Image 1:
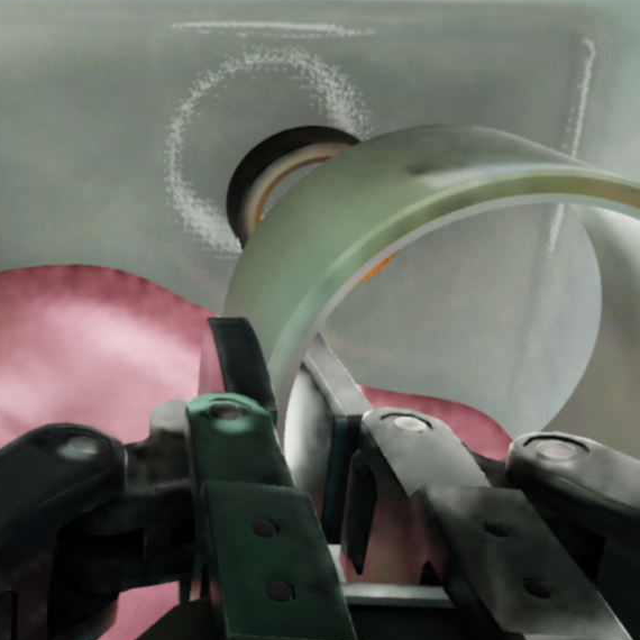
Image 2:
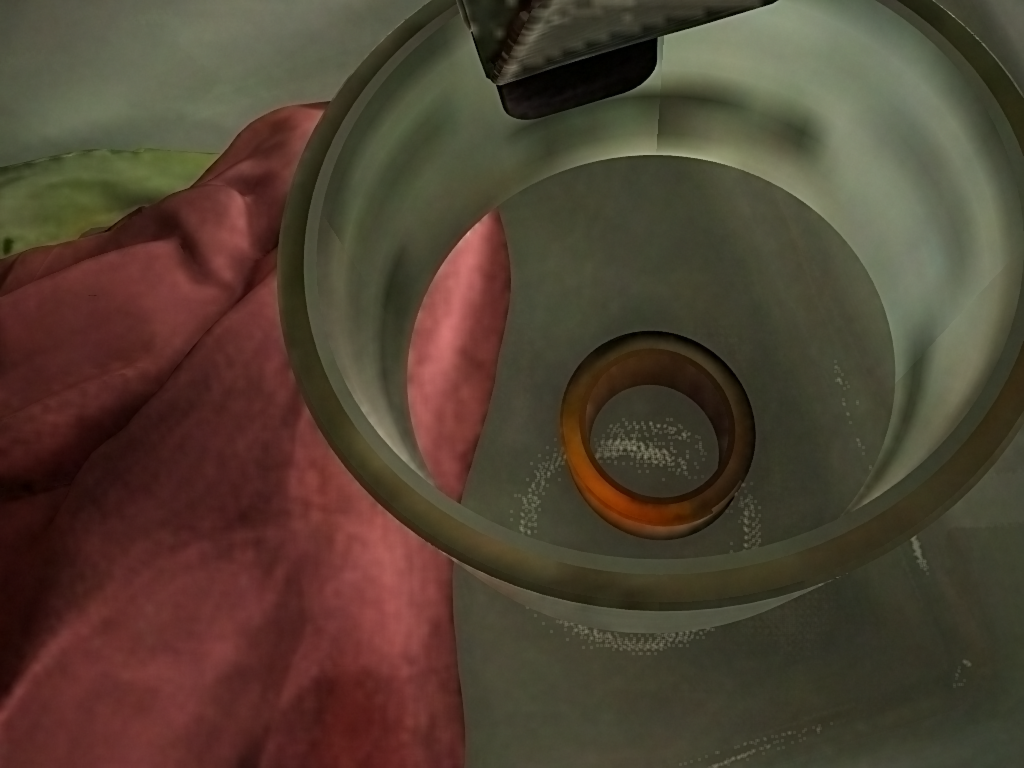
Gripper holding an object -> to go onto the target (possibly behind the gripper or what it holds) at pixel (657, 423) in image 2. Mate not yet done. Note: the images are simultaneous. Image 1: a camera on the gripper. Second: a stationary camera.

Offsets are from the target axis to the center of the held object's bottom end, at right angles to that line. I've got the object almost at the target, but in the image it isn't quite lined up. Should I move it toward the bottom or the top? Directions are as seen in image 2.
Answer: top
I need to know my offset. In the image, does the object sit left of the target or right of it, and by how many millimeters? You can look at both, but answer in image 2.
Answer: Left of it, 5 mm
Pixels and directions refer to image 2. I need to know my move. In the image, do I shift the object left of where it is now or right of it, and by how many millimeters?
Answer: Right of it, 5 mm
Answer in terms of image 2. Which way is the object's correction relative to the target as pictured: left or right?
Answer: Right
